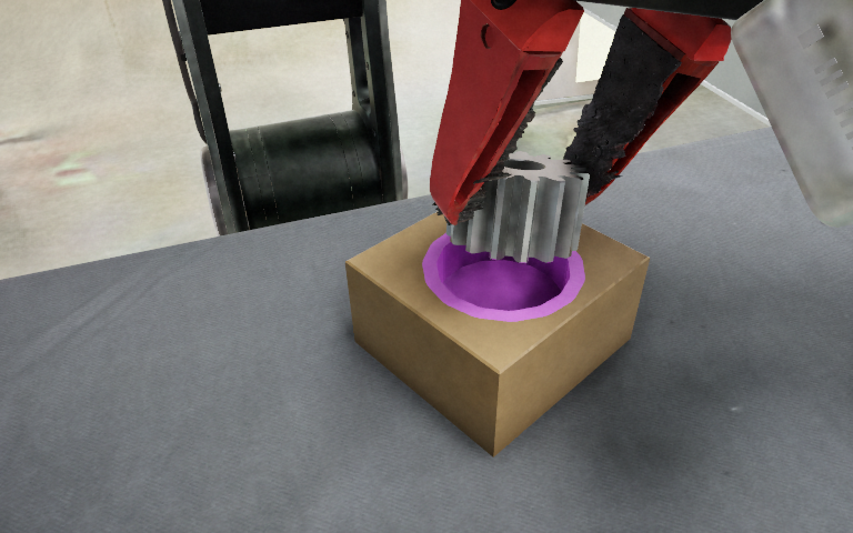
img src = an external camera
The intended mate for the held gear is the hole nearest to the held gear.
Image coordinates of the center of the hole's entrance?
(502, 265)

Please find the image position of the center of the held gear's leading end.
(511, 240)

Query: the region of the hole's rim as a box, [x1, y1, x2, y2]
[437, 227, 570, 310]

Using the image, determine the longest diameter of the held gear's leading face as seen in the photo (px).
131 px

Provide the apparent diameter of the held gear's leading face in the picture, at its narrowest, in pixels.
41 px

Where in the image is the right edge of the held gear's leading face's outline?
(577, 247)

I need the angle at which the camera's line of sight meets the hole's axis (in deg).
51°

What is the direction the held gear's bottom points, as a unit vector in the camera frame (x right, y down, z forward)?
[-0.07, 0.93, 0.36]

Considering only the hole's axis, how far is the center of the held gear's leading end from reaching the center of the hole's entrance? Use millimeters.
10.0 mm

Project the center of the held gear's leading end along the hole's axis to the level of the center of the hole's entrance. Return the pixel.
(509, 264)

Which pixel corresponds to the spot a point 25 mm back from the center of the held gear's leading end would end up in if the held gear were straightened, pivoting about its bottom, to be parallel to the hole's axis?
(516, 173)

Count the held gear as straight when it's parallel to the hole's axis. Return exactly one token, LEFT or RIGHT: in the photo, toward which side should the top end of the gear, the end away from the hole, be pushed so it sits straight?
LEFT

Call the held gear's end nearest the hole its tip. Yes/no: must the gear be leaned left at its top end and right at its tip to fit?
yes

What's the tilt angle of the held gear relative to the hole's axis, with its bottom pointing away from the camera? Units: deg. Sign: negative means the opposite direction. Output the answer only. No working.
-18

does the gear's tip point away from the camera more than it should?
no

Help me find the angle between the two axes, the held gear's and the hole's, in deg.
18°
